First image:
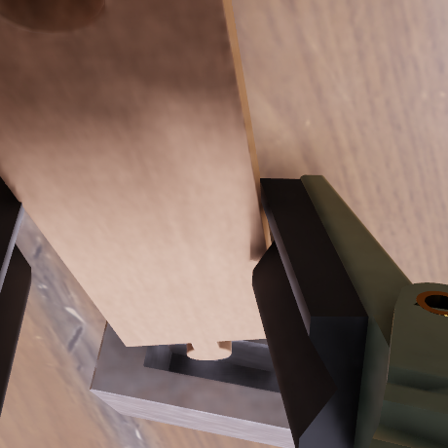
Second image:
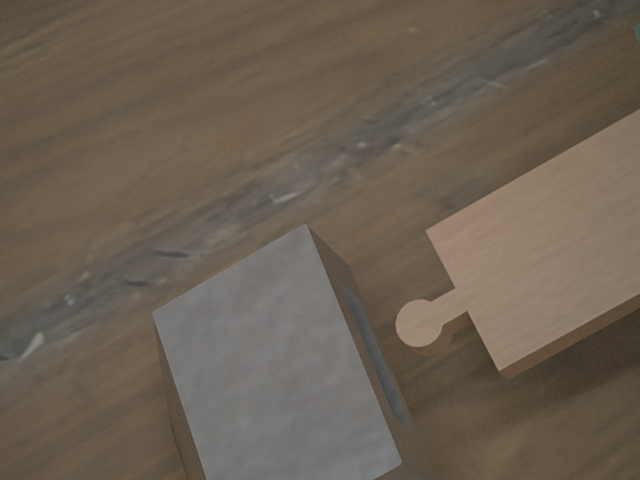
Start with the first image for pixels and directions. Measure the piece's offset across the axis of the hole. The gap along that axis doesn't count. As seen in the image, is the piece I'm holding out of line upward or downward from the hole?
upward
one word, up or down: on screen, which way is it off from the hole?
up
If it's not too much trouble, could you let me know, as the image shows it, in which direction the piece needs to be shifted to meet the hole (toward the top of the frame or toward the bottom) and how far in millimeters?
Toward the bottom of the frame, 3.3 mm
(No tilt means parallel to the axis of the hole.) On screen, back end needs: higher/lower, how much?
Lower, 3.3°
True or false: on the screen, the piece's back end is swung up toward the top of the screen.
True
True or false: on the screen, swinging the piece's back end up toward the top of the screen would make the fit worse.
True
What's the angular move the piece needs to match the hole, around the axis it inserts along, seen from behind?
13.4 degrees clockwise
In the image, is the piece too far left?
Yes
